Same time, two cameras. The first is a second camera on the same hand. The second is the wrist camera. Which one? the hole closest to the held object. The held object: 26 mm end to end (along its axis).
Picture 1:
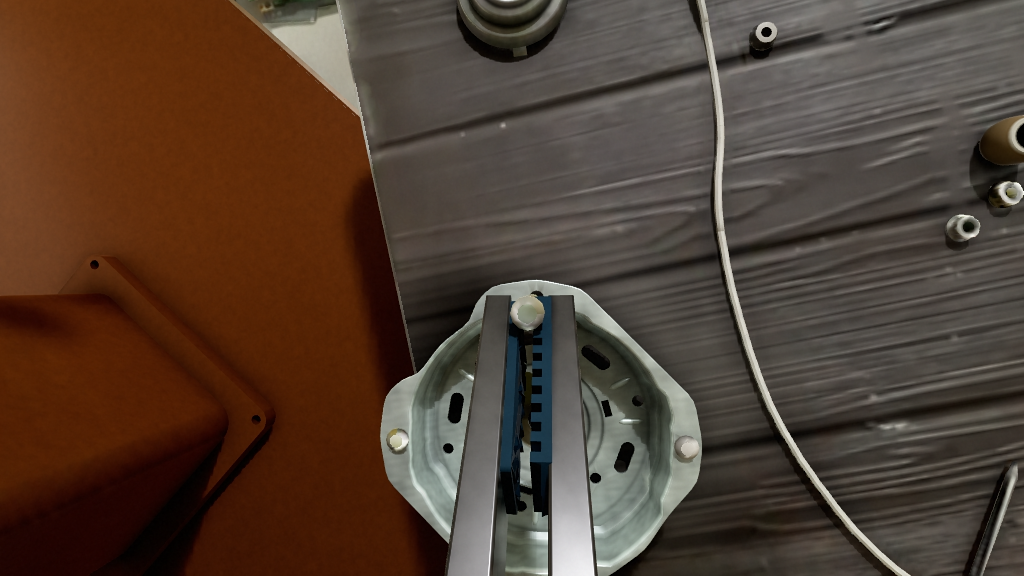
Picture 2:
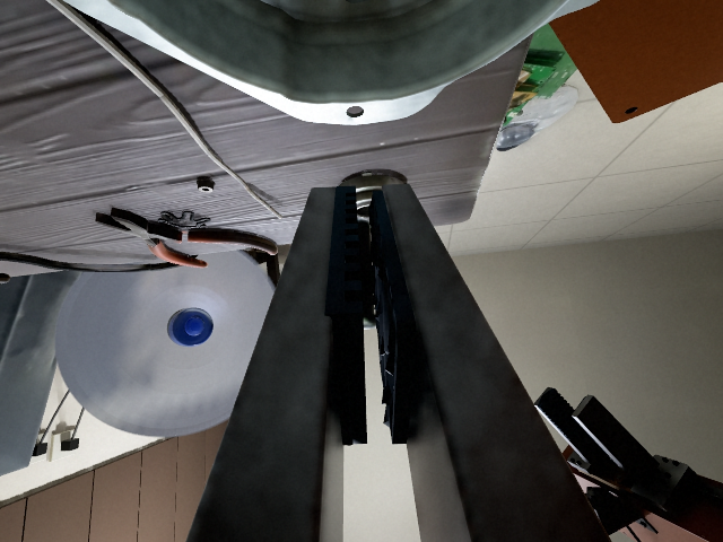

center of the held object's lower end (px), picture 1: (532, 301)
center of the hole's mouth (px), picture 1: (536, 297)
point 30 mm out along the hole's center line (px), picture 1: (530, 301)
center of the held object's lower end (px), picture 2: (360, 220)
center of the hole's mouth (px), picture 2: (355, 111)
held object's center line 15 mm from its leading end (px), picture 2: (363, 280)
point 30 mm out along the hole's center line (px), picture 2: (362, 221)
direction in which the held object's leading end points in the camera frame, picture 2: [-0.04, -0.97, 0.25]
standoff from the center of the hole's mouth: 29.9 mm
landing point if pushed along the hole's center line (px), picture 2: (353, 111)
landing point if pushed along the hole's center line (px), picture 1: (537, 298)

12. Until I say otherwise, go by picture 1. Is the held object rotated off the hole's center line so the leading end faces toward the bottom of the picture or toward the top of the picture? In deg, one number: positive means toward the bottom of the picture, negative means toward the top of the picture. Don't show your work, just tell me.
-3

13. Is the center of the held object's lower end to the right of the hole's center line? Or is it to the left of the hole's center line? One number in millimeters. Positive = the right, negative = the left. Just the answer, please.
+0.3

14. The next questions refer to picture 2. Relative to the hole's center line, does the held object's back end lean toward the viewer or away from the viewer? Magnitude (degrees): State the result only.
3° toward
